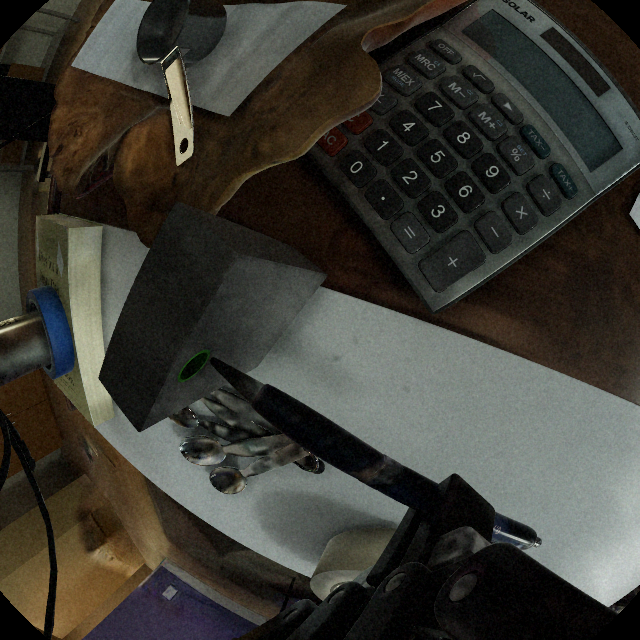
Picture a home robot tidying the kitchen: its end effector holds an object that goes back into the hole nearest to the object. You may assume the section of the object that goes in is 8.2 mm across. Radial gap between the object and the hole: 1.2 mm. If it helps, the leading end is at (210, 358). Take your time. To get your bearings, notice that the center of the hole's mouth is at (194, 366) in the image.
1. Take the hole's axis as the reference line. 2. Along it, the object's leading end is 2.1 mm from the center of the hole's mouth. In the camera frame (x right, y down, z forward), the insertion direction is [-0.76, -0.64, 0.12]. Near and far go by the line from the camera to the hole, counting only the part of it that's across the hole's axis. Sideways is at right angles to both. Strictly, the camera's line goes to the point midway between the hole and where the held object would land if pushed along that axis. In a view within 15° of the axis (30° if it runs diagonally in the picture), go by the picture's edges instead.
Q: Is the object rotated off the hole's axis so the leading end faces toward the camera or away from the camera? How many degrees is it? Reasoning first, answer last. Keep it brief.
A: If it were straight, the object would be seen about 72° from end-on
It's seen about 74° from end-on
Its tail end leans 74 - 72 = 2° away from the camera, so its leading end points toward the camera
Answer: toward, 2°

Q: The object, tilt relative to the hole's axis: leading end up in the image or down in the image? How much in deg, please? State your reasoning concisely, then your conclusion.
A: Leading end at (210, 358)
50 mm back along its center line: (359, 460)
If it were straight, that would be at (347, 479)
The difference has a component of 22.4 px up in the image
At about 3.58 px/mm, that's 22.4 / 3.58 = 6.3 mm
Its tail end leans asin(6.3 / 50) = 7° that way, so its leading end points down in the image
Answer: down, 7°
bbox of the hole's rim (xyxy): [180, 352, 207, 379]
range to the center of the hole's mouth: 8.3 cm
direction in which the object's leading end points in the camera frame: [-0.82, -0.56, 0.05]
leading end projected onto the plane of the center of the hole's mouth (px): (205, 353)
